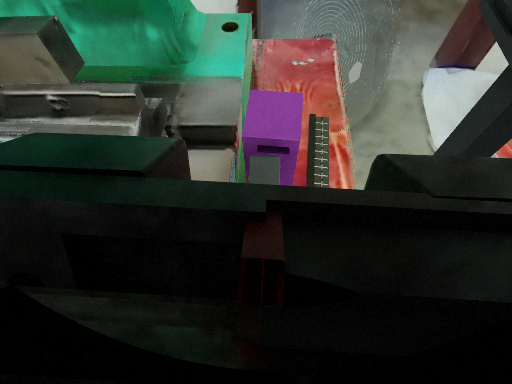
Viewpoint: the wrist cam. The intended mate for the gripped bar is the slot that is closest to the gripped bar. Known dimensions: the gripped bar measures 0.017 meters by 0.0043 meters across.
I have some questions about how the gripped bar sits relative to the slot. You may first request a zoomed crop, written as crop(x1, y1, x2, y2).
crop(220, 100, 320, 200)
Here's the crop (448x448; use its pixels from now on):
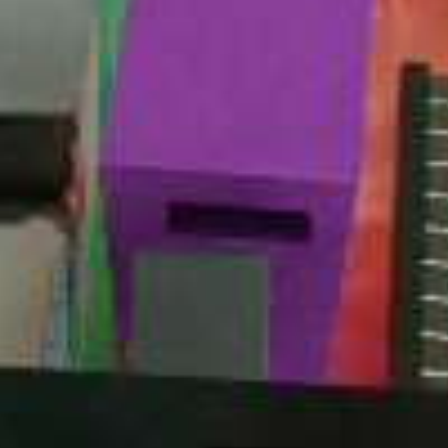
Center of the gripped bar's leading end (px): (201,247)
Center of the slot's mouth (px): (237,222)
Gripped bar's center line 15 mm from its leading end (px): (197,362)
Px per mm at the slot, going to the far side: 4.7
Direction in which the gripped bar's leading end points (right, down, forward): [0.04, -0.97, 0.26]
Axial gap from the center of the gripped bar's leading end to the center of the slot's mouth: 0.0074 m
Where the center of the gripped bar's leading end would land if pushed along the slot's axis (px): (208,200)

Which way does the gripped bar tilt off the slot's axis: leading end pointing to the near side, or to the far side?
Near side

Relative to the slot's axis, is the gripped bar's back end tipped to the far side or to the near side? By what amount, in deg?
Far side, 14 deg

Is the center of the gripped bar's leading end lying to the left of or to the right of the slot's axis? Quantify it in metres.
Left, 0.0041 m

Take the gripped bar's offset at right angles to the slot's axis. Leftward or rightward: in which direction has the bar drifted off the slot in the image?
Leftward

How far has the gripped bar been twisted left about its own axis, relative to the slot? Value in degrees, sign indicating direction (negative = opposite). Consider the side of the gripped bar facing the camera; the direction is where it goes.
2

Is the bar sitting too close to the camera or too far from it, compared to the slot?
Too close

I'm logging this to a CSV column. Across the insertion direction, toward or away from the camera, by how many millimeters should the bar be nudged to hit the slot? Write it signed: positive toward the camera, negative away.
-3.9

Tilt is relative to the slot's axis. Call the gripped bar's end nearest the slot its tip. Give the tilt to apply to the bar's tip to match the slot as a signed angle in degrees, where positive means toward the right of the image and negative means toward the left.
+5°

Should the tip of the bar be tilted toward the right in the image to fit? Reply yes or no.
yes
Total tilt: 15 deg
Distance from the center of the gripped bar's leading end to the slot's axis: 0.0056 m
